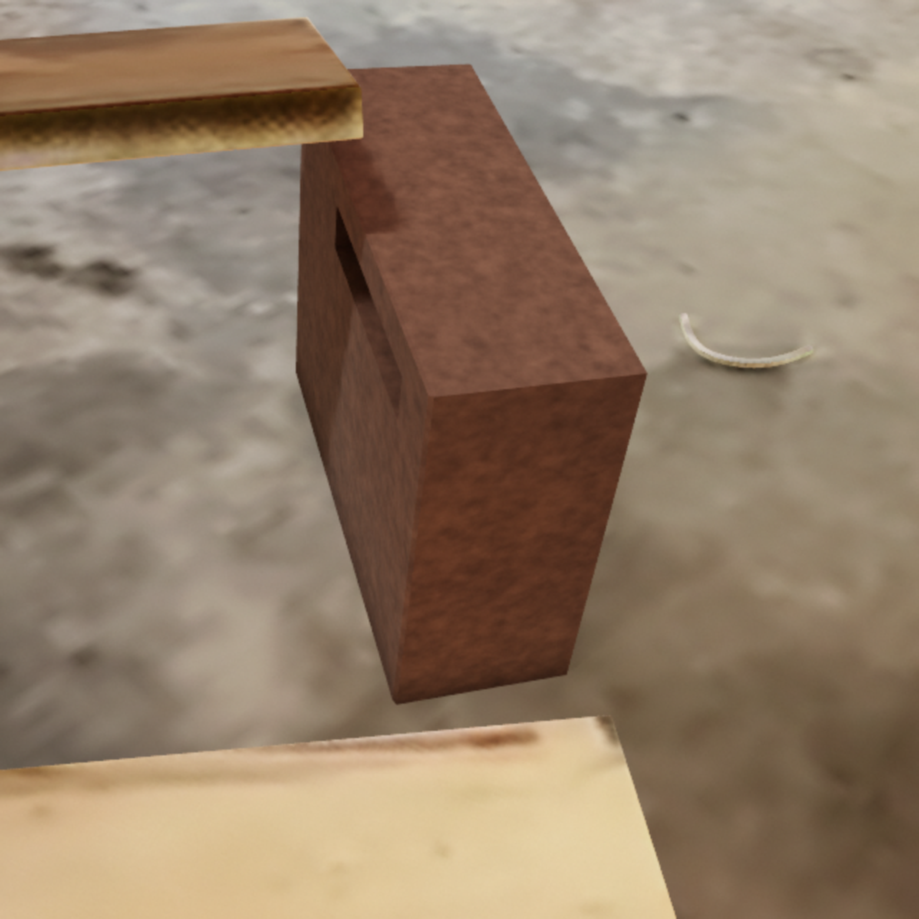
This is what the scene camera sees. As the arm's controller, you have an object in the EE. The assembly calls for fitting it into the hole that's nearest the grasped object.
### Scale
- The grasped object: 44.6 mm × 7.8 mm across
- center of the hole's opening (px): [365, 306]
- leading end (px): [337, 72]
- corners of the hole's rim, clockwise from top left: [336, 204], [402, 377], [397, 421], [334, 247]
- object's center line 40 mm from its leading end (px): [73, 93]
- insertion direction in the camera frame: [0.96, -0.12, 0.27]
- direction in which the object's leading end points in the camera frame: [0.96, -0.15, 0.24]
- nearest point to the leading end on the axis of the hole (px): [355, 307]
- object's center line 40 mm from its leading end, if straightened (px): [72, 83]
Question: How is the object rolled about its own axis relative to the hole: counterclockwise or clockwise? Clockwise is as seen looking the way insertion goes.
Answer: counterclockwise
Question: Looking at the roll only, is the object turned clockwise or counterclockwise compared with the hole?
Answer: counterclockwise
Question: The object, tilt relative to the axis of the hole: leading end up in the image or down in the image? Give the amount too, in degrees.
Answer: up, 2°
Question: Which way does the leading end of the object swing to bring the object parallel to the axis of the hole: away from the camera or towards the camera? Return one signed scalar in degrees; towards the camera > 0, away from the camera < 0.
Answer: -1
